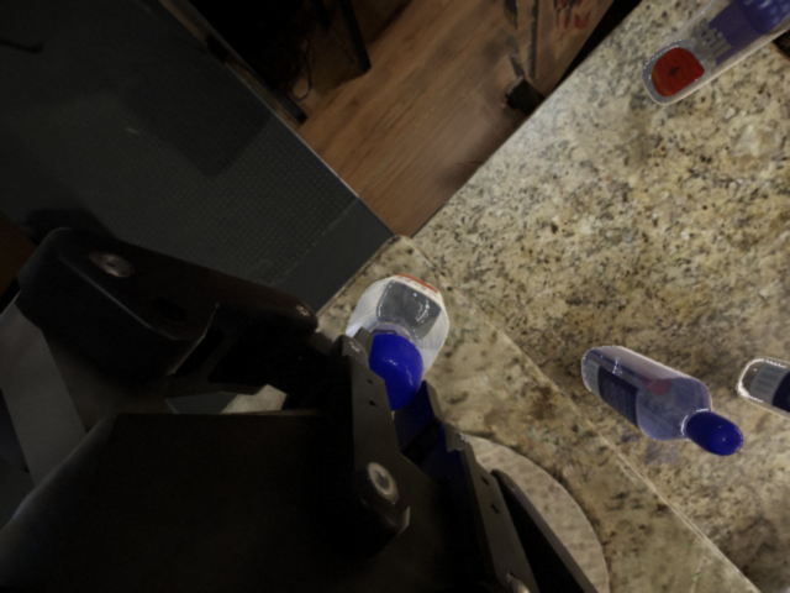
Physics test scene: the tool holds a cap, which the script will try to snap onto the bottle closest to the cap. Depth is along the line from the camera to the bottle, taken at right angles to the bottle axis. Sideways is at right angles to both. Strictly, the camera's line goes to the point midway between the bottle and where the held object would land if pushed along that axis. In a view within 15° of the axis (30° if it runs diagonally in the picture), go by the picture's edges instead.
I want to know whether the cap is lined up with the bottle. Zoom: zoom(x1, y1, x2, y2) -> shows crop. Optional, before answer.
zoom(310, 300, 440, 430)
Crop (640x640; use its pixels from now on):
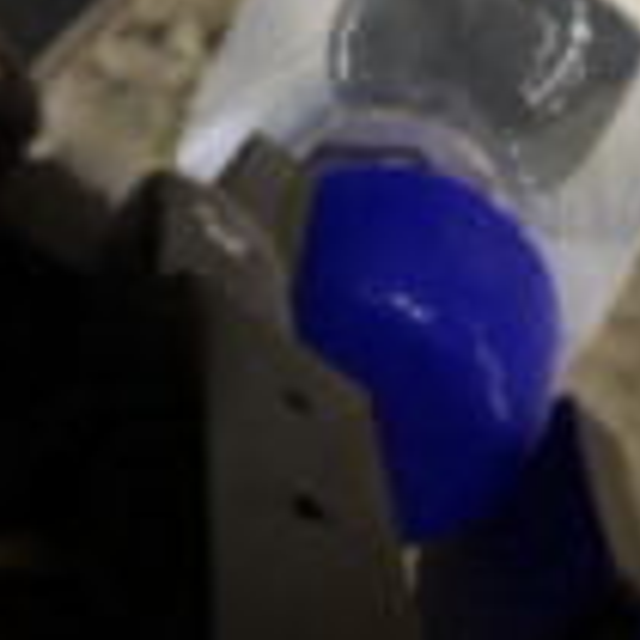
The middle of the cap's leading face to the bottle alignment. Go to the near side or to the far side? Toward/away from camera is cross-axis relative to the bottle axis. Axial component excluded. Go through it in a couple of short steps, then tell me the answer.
Leading end at [402, 299], bottle at [367, 260]
Gap along the axis ≈ 13.1 mm
Pushed straight on, it lands at [418, 261]
Its miss has a component of 22.1 px to the near side
Scale that way ≈ 9.14 px/mm
Offset = 22.1 / 9.14 = 2.4 mm
So: far side
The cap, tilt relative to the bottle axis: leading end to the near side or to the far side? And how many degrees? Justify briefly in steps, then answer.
If it were straight, the cap would be seen about 19° from end-on
It's seen about 35° from end-on
Its back end leans 35 - 19 = 16° to the far side, so its leading end points to the near side
So: near side, 16°
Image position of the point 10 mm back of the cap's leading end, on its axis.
[377, 359]
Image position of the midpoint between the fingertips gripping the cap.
[360, 366]
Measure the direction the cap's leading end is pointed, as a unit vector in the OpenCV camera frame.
[0.21, -0.35, 0.91]
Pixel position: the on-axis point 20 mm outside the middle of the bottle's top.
[334, 322]
